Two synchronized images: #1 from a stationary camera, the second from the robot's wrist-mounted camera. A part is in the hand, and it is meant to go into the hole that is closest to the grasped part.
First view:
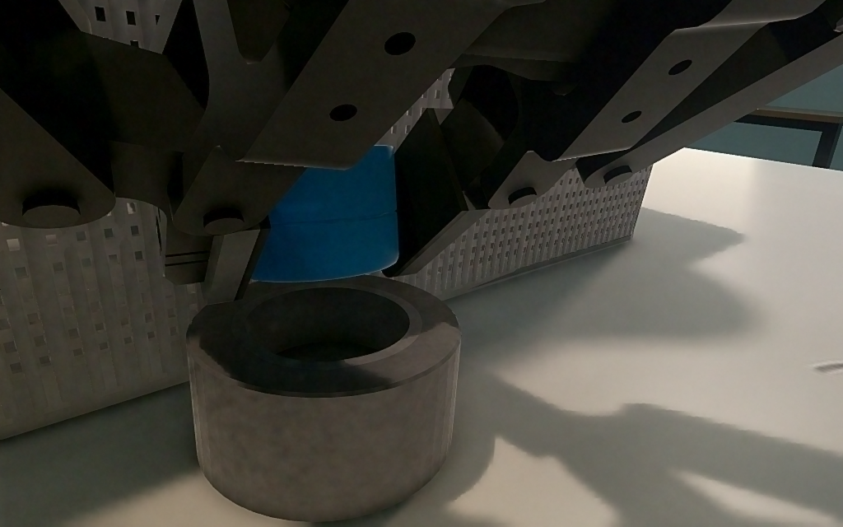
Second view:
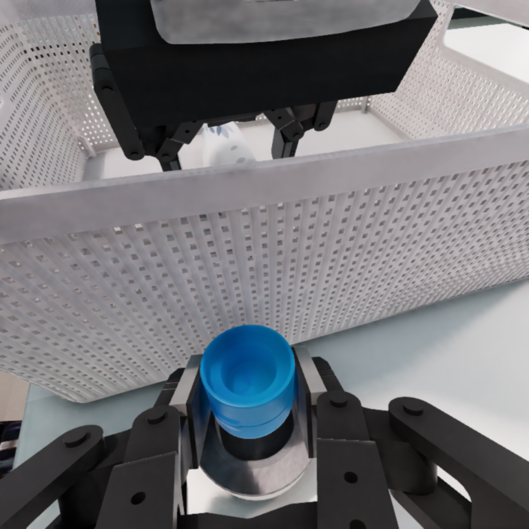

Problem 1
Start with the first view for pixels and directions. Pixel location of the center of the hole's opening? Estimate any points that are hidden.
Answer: x=329, y=319

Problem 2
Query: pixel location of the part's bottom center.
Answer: x=323, y=268

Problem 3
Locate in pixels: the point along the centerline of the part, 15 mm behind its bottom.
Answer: x=316, y=196

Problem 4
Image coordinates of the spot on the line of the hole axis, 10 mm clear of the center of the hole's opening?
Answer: x=329, y=275

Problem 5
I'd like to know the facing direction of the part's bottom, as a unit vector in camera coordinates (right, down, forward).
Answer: [0.06, 0.98, 0.17]

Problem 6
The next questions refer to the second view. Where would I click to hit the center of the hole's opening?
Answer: x=254, y=413

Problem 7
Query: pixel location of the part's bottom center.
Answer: x=252, y=396

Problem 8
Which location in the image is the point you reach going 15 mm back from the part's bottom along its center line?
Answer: x=249, y=375

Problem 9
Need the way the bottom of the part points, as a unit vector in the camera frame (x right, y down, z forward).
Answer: [0.05, 0.79, 0.61]

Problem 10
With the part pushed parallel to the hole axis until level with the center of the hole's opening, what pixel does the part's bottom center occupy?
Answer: x=254, y=404

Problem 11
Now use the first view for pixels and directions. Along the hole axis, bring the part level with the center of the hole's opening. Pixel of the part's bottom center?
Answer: x=323, y=312

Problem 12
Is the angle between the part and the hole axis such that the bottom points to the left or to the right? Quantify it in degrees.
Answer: Right, 5°

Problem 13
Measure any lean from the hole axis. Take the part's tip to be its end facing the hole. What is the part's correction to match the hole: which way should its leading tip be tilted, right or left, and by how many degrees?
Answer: Left, 5 degrees

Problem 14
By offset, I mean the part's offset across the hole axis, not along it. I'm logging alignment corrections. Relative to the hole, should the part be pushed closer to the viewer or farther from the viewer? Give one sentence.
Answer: It should be pushed closer to the viewer.

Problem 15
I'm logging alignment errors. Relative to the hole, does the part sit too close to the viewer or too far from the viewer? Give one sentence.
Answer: It sits too far from the viewer.

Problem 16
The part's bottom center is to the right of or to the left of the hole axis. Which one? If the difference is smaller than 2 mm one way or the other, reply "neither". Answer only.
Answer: neither

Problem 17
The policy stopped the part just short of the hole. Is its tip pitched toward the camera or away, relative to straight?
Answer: Its tip is pitched toward the camera.

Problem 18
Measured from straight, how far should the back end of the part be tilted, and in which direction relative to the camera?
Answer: 11°, toward the camera
